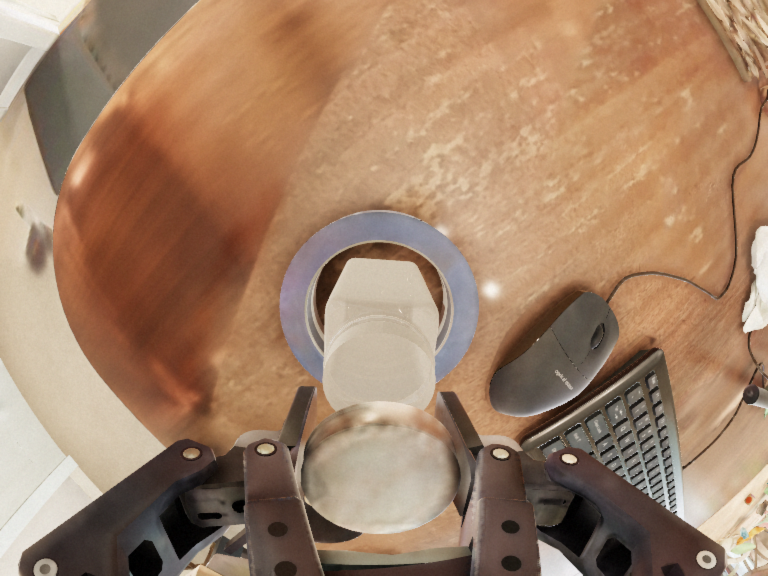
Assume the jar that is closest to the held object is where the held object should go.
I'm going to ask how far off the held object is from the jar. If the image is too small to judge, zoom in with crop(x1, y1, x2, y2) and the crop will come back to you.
crop(200, 236, 540, 576)
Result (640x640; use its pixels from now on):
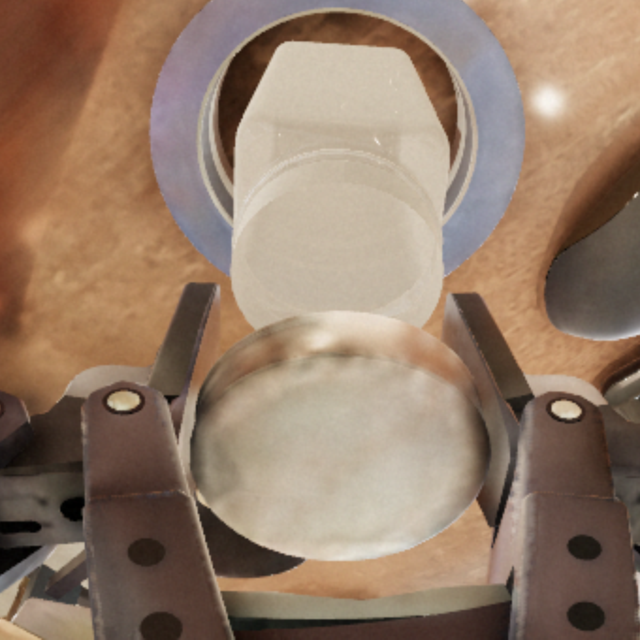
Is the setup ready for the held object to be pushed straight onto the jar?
Not yet. Swing the held object's rear end 4° away from the camera, pivoting on its leading end. Shift the held object 17 mm toward the camera. Then push it straight on.
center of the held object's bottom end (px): (338, 429)
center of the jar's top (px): (336, 281)
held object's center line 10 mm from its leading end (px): (339, 472)
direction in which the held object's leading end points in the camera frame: [-0.02, -0.20, 0.98]
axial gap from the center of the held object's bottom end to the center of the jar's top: 19 mm
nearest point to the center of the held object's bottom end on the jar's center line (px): (336, 348)
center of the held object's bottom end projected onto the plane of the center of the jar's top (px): (339, 357)
